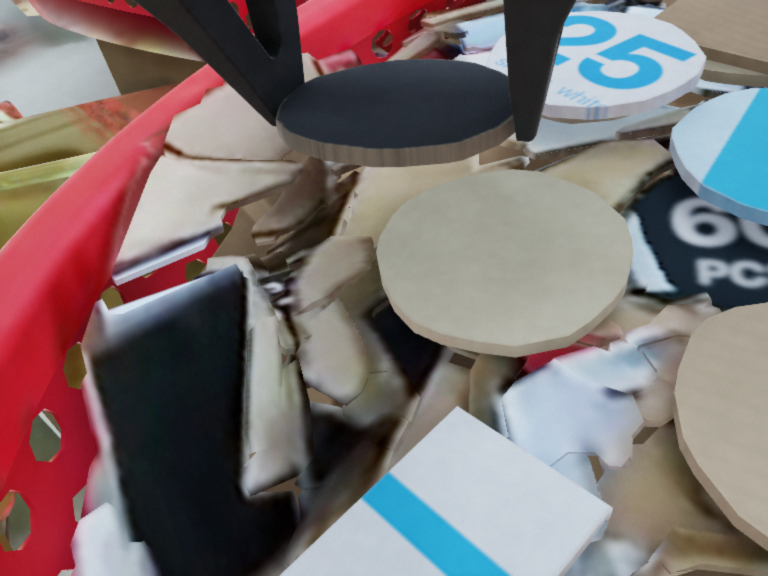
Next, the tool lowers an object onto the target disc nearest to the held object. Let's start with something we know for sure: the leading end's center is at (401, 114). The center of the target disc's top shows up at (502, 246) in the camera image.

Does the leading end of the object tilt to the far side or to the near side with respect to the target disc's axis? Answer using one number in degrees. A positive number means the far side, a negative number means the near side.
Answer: -9
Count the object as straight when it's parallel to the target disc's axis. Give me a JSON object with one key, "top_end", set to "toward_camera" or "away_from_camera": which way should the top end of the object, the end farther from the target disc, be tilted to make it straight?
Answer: {"top_end": "toward_camera"}
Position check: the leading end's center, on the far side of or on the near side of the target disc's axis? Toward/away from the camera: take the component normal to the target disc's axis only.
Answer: Far side
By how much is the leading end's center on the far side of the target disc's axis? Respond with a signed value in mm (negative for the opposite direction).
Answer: 12.9
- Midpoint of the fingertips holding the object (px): (402, 117)
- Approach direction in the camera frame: [0.13, 0.70, 0.70]
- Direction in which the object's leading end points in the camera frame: [0.08, 0.81, 0.59]
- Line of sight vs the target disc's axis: 48 deg
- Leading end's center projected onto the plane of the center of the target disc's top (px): (414, 218)
